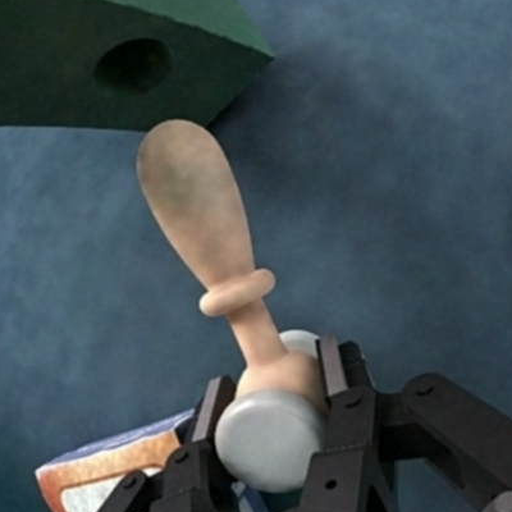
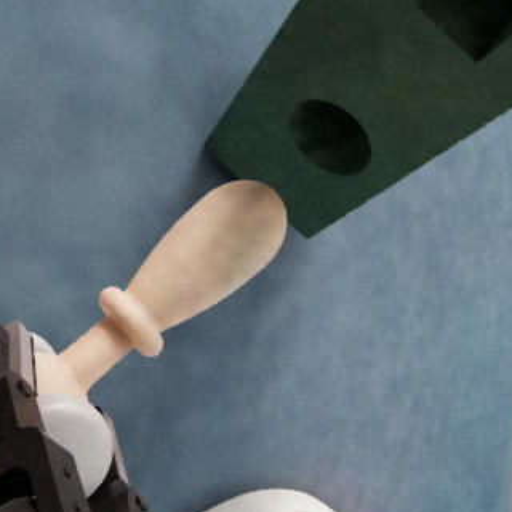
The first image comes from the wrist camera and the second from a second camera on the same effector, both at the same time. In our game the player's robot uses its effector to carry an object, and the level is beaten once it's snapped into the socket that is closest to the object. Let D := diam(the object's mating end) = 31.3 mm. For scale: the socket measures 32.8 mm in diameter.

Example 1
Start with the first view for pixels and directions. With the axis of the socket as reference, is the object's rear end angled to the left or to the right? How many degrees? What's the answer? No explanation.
Right, 1°
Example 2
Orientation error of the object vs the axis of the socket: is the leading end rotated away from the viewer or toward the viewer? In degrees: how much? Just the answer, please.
Toward, 12°
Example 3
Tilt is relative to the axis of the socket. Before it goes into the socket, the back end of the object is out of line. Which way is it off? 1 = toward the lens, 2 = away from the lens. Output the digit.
2
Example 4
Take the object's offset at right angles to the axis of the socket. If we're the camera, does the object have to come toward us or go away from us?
toward us
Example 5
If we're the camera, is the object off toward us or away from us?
away from us
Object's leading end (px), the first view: (162, 125)
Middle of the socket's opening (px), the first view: (133, 70)
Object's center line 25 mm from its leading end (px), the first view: (189, 185)
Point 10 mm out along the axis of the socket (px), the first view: (140, 87)
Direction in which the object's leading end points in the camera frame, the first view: [-0.41, -0.91, -0.09]
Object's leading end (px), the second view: (275, 196)
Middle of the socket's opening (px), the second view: (328, 139)
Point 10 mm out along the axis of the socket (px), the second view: (313, 158)
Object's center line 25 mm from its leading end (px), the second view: (222, 242)
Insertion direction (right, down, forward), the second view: [0.62, -0.73, 0.28]
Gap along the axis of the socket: 28.1 mm
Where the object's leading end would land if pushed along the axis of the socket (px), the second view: (320, 142)
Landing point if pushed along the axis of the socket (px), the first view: (141, 74)
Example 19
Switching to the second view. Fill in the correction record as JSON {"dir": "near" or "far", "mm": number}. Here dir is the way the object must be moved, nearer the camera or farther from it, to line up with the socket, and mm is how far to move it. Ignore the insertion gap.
{"dir": "near", "mm": 4.5}
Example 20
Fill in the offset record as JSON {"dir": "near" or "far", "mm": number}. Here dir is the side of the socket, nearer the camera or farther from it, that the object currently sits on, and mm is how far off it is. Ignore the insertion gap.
{"dir": "far", "mm": 4.5}
